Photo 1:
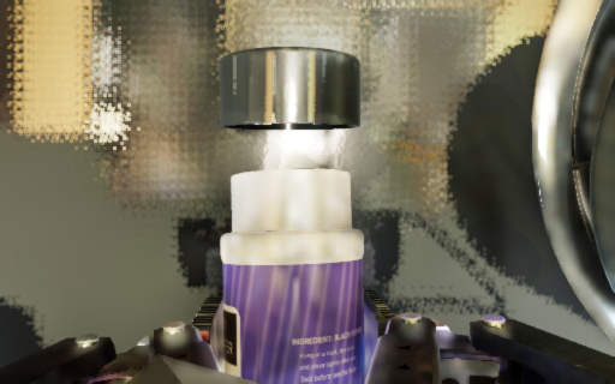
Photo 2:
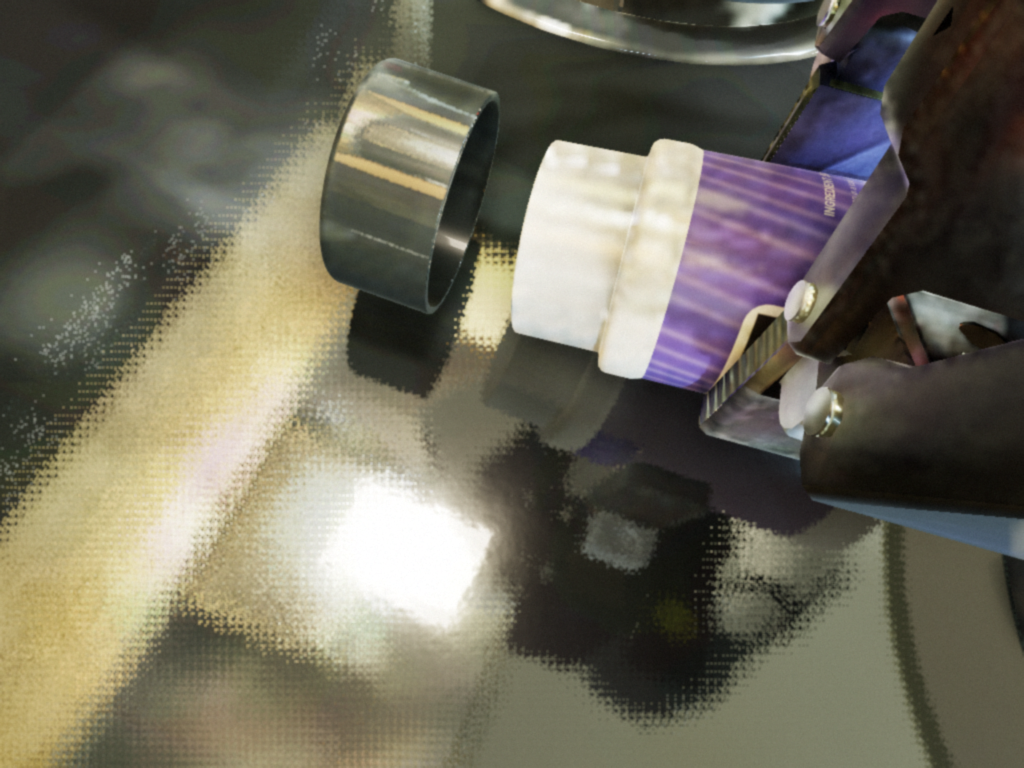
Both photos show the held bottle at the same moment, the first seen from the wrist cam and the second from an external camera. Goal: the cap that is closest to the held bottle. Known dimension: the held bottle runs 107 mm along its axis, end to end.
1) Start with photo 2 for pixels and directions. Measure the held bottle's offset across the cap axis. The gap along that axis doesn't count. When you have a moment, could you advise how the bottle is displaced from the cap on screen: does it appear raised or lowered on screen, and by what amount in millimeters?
Lowered, 1.0 mm
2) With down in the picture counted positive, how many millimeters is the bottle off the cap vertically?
1.0 mm
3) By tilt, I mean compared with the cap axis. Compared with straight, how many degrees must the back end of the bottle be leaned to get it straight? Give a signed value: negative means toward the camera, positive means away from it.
+7°
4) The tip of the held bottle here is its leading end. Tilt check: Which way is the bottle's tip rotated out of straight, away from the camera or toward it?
The tip is rotated 7° away from the camera.
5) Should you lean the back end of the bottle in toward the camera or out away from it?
away
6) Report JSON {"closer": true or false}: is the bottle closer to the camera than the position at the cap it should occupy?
{"closer": false}
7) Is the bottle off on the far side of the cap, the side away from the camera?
Yes
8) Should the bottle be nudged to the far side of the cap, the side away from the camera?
No
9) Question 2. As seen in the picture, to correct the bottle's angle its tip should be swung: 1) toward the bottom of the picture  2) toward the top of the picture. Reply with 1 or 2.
2
